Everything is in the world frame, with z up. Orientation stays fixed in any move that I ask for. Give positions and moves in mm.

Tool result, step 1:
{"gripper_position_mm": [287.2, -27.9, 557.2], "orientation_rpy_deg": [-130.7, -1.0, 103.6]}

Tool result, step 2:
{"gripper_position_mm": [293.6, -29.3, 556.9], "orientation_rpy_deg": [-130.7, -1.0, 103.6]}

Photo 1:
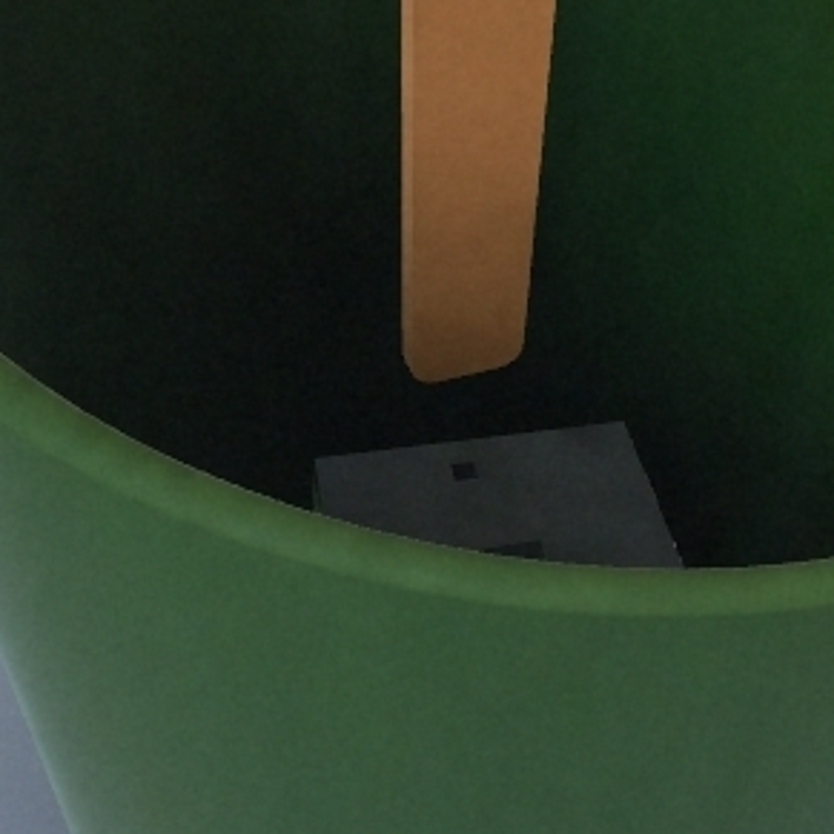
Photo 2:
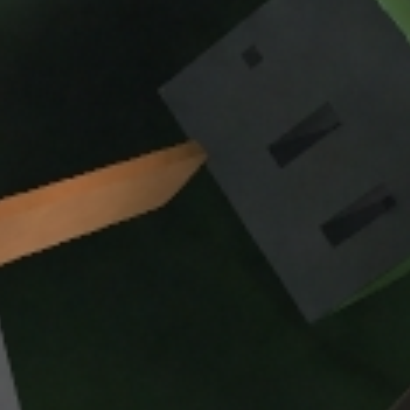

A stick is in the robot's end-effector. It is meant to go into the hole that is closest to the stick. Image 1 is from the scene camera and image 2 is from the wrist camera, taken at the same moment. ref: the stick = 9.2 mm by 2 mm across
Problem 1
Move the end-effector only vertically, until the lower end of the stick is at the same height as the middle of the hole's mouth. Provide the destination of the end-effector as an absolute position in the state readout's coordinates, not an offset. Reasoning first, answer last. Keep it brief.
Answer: Now at [293.6, -29.3, 556.9]
Move by [0.0, 0.0, -25.1]
x: 293.6 + 0.0 = 293.6
y: -29.3 + 0.0 = -29.3
z: 556.9 - 25.1 = 531.8
Final answer: [293.6, -29.3, 531.8]
